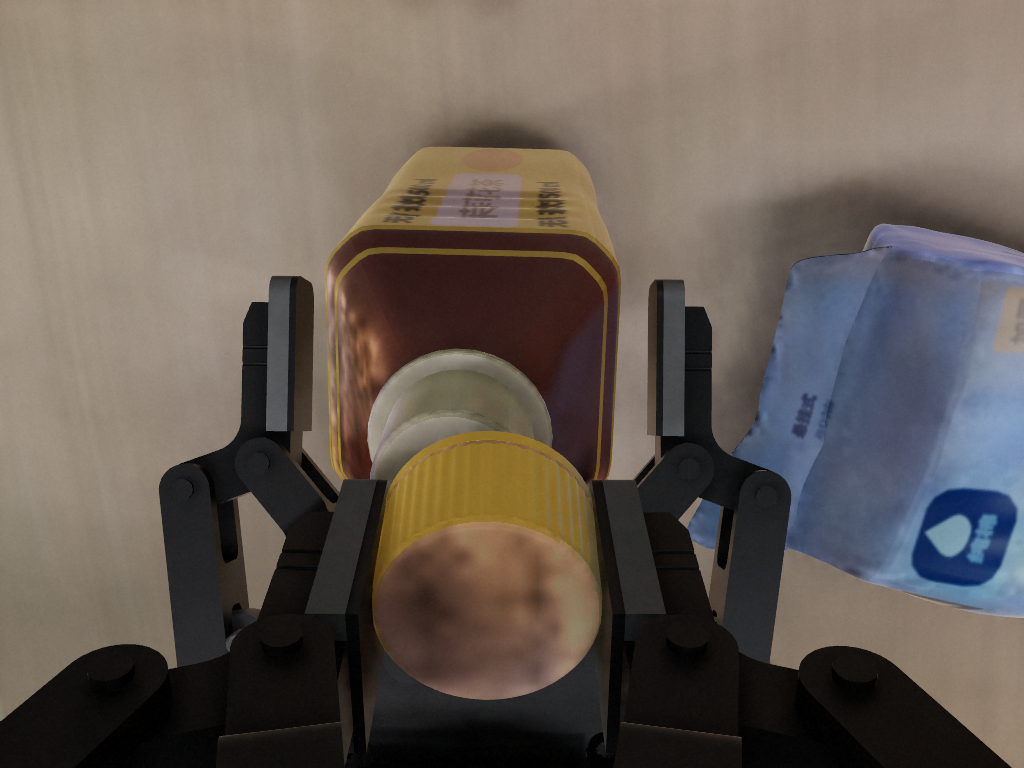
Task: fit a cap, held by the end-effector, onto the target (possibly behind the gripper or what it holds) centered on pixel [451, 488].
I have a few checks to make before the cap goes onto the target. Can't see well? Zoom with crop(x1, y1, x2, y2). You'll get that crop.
crop(290, 360, 650, 720)
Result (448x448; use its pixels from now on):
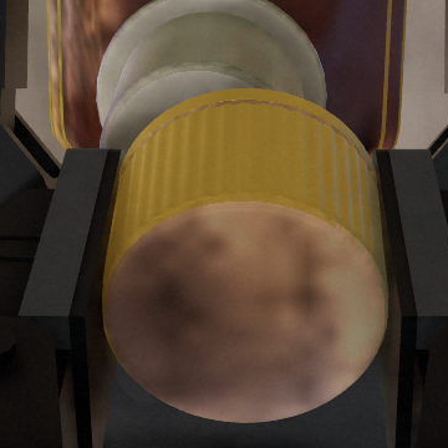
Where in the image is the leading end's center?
(247, 200)
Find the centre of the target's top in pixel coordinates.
(200, 159)
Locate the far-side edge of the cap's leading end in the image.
(231, 304)
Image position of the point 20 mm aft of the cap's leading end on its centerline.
(245, 305)
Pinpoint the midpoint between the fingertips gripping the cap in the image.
(248, 241)
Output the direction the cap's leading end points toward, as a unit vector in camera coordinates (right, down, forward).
[0.00, -0.47, 0.88]
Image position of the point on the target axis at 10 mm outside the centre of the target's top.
(194, 193)
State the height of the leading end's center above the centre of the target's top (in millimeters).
5 mm
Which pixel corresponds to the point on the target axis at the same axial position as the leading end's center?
(197, 176)
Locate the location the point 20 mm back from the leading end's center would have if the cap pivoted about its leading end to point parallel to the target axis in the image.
(240, 278)
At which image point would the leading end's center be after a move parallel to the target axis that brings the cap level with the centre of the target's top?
(249, 183)
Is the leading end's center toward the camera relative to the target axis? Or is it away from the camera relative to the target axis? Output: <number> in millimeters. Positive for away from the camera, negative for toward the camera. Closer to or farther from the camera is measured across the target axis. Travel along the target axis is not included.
+2
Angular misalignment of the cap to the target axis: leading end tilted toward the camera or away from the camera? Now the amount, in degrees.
toward, 10 degrees
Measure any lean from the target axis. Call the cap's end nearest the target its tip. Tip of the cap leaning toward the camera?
Yes
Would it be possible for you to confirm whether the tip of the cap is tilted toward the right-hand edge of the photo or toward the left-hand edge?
It is tilted toward the left-hand edge.
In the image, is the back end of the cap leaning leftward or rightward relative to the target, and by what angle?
Rightward, 3°
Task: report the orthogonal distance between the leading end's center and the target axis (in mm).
7 mm
